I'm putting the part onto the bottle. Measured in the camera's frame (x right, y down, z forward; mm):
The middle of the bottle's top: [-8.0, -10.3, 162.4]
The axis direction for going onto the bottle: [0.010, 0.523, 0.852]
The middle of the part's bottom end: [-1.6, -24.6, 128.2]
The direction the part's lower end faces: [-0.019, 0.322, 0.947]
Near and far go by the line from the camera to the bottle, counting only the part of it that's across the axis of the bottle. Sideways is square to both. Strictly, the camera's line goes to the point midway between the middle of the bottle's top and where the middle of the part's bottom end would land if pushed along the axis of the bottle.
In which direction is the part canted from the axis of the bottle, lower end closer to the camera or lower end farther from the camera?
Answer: Farther

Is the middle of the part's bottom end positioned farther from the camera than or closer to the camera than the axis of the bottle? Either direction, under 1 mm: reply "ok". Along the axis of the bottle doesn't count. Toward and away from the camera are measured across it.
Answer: Closer

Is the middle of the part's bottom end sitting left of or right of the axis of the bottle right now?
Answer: Right

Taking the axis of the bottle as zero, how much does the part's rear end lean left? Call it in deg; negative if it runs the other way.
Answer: -1
